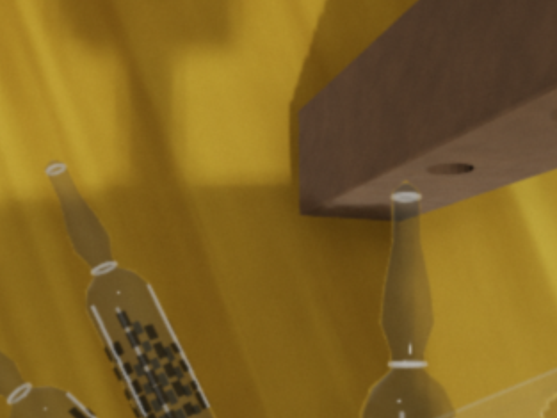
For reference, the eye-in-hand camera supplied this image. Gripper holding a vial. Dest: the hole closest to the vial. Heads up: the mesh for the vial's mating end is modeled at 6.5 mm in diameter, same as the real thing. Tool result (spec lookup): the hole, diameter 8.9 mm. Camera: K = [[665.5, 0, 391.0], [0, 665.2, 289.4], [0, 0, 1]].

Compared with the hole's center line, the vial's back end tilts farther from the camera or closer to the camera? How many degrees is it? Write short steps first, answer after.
If it were straight, the vial would be seen about 77° from end-on
It's seen about 77° from end-on
Its back end leans 77 - 77 = 0°
Answer: 0°
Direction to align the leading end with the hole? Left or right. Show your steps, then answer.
Leading end at [405, 180], hole at [449, 169]
Gap along the axis ≈ 2.9 mm
Pushed straight in, it lands at [405, 163]
Its miss has a component of 44.2 px left
Scale that way ≈ 5.61 px/mm
Offset = 44.2 / 5.61 = 7.9 mm
Answer: Right
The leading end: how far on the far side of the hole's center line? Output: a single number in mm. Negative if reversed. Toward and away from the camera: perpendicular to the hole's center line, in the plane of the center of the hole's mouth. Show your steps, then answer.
Leading end at [405, 180], hole at [449, 169]
Gap along the axis ≈ 2.9 mm
Pushed straight in, it lands at [405, 163]
Its miss has a component of 7.1 px closer to the camera
Scale that way ≈ 1.36 px/mm
Offset = 7.1 / 1.36 = 5.2 mm
Answer: -5.2
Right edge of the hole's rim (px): [474, 168]
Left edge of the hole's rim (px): [425, 170]
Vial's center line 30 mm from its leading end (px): [407, 352]
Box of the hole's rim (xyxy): [425, 163, 473, 174]
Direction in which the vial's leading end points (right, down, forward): [-0.01, -1.00, 0.07]
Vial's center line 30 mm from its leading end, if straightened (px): [410, 352]
